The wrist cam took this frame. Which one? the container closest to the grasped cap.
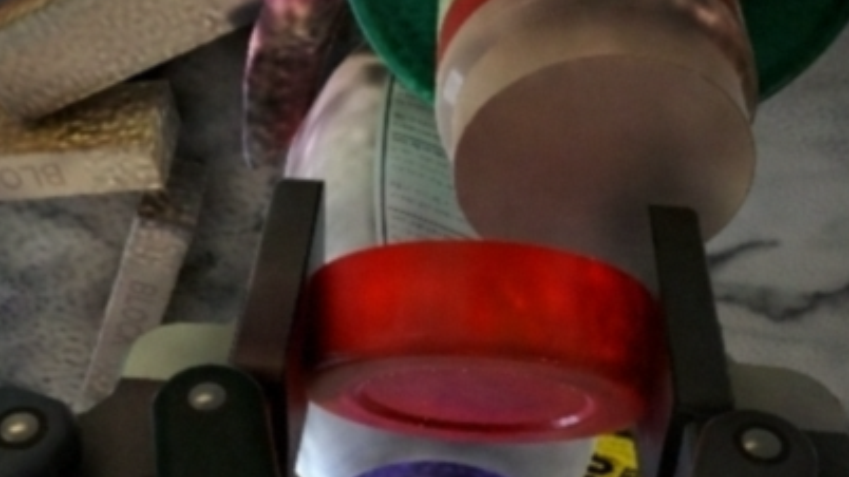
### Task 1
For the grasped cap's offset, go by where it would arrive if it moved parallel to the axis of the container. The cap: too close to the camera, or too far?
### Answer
Too far
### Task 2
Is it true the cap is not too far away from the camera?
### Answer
No
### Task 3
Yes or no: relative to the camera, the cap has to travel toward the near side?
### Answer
Yes
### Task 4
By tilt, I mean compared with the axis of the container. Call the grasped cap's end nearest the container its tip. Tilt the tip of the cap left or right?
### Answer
Left
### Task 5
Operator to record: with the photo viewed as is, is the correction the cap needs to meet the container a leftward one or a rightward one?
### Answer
Rightward
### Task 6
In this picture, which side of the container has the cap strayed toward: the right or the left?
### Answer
It has strayed toward the left.
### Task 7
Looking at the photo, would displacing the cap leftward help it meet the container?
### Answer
No
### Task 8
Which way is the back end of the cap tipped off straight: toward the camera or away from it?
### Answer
The back end is tipped away from the camera.
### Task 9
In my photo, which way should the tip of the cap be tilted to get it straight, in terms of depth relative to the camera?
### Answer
Away from the camera
